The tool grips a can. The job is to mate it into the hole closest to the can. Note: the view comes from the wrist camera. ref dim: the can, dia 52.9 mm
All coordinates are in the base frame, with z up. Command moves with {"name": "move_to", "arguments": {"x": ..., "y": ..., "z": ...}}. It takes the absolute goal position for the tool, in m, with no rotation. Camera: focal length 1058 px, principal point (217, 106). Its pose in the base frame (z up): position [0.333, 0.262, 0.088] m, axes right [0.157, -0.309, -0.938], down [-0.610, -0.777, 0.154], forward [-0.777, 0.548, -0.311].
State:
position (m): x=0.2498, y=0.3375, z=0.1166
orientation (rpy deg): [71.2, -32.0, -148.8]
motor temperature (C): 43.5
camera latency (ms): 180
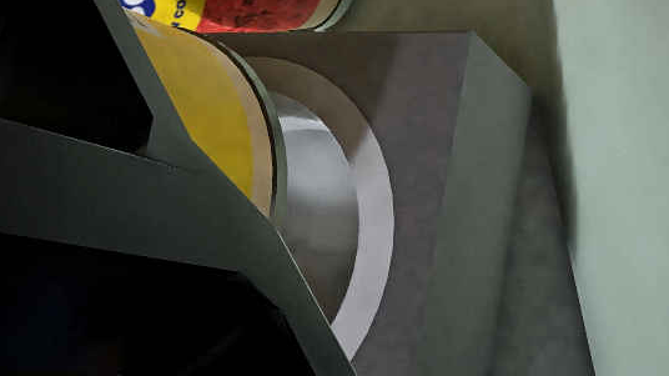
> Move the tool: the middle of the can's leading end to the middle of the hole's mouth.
{"name": "move_to", "arguments": {"x": 0.2402, "y": 0.3316, "z": 0.1055}}
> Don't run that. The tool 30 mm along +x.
{"name": "move_to", "arguments": {"x": 0.2798, "y": 0.3375, "z": 0.1166}}
